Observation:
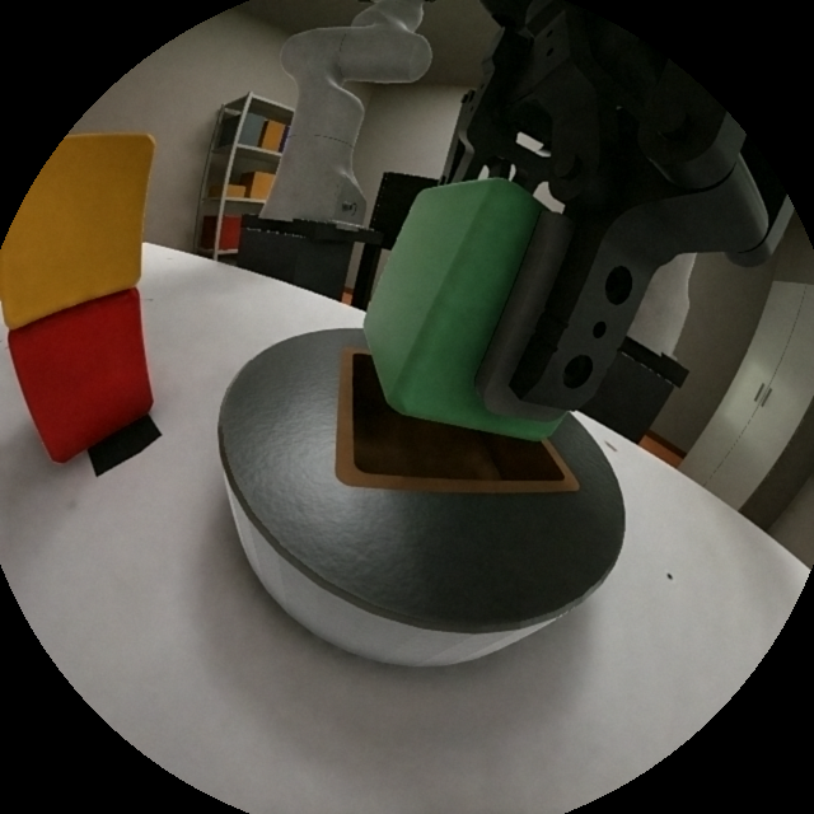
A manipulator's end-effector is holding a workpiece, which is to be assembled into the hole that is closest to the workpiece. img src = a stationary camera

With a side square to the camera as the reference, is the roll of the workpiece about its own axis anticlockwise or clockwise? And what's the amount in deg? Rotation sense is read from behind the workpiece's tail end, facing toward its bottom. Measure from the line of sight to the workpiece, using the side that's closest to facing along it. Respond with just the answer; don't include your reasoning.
anticlockwise, 33 degrees

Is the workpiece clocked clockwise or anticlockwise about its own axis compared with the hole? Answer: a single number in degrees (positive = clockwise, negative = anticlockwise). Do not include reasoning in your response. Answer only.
-5

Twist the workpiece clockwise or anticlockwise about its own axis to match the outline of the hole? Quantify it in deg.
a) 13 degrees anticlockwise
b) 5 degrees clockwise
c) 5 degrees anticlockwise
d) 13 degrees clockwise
b

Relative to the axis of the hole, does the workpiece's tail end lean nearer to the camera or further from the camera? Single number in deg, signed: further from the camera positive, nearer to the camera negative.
4

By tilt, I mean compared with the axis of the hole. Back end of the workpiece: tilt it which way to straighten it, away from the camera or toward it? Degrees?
Toward the camera, 4°

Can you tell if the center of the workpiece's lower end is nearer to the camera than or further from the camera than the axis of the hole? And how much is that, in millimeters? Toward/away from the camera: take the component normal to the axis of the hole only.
further, 8 mm

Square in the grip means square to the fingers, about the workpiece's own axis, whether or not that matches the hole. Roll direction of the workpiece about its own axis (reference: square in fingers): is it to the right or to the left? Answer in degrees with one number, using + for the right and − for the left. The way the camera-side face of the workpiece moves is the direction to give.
6

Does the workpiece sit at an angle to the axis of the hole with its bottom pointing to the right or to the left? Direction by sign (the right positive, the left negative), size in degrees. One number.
-7

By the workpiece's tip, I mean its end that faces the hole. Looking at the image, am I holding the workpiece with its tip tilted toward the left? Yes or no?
Yes
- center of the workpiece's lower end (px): (447, 380)
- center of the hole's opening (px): (449, 408)
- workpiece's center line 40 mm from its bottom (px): (514, 254)
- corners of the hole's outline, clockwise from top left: (352, 351), (494, 377), (568, 480), (354, 472)
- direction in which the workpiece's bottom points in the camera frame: [-0.40, 0.79, 0.47]
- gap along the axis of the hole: 4 mm
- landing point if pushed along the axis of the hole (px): (443, 391)
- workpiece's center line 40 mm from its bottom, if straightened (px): (495, 245)
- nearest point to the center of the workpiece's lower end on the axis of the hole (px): (454, 397)
